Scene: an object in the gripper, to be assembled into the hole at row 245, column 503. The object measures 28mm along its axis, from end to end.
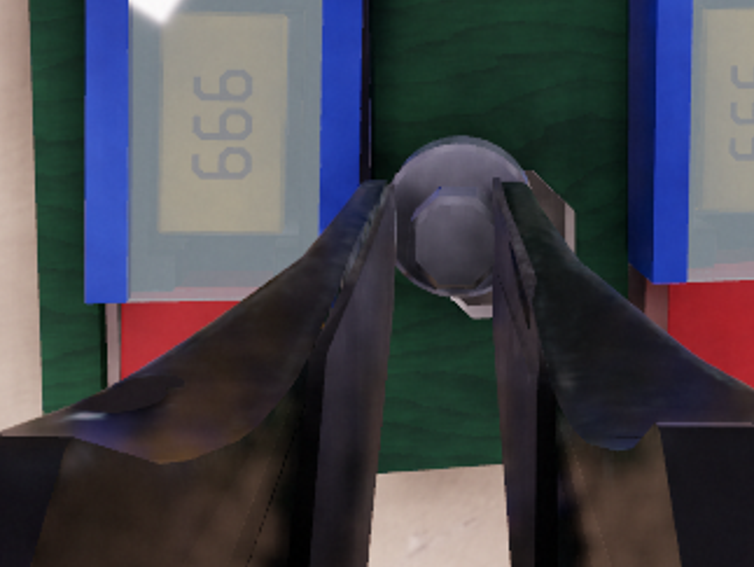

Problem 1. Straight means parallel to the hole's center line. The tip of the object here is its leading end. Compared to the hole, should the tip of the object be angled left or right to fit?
Left.
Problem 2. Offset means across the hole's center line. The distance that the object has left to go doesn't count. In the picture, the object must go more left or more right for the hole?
More right
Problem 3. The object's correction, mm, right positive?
9.8 mm
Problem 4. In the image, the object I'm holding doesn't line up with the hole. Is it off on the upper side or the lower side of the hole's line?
upper
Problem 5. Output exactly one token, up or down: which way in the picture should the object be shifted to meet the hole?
down
